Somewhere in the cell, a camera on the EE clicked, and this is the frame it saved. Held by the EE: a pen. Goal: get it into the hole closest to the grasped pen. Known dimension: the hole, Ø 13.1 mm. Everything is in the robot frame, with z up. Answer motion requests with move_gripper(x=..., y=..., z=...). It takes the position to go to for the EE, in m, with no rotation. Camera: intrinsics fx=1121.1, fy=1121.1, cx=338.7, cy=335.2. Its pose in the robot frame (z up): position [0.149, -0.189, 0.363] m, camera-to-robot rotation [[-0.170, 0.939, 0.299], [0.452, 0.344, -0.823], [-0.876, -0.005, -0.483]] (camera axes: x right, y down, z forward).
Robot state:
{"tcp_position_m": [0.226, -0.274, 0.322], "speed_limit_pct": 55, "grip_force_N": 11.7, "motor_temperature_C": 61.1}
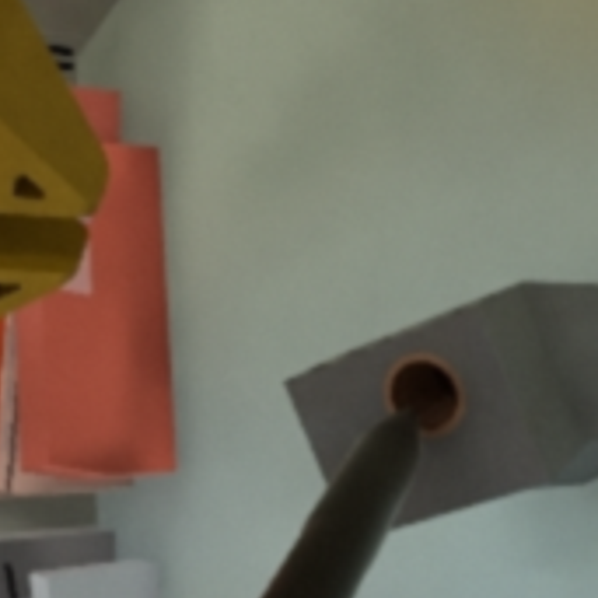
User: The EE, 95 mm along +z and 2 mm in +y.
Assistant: move_gripper(x=0.226, y=-0.272, z=0.417)
